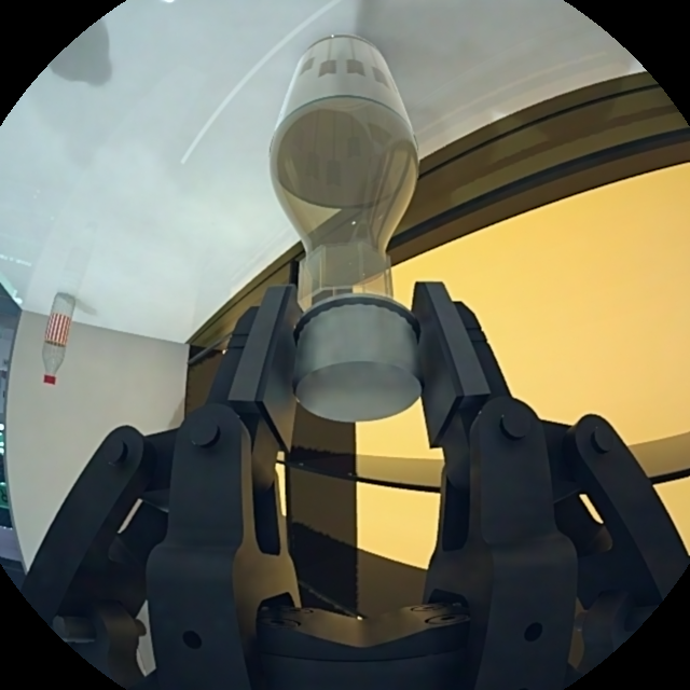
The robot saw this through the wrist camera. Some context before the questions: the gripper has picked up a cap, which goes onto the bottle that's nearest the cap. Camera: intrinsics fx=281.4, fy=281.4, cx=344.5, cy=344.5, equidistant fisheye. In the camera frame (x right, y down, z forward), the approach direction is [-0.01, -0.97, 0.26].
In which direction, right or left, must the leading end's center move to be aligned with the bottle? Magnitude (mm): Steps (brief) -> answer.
Leading end at [357, 341], bottle at [346, 306]
Gap along the axis ≈ 9.9 mm
Pushed straight on, it lands at [356, 306]
Its miss has a component of 9.3 px right
Scale that way ≈ 3.73 px/mm
Offset = 9.3 / 3.73 = 2.5 mm
Final answer: 2.5 mm left

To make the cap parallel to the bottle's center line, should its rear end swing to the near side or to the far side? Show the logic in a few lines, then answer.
If it were straight, the cap would be seen about 74° from end-on
It's seen about 50° from end-on
Its rear end leans 74 - 50 = 24° to the near side, so its leading end points to the far side
Final answer: Far side

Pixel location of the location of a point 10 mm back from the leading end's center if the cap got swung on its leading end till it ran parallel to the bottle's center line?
[358, 380]
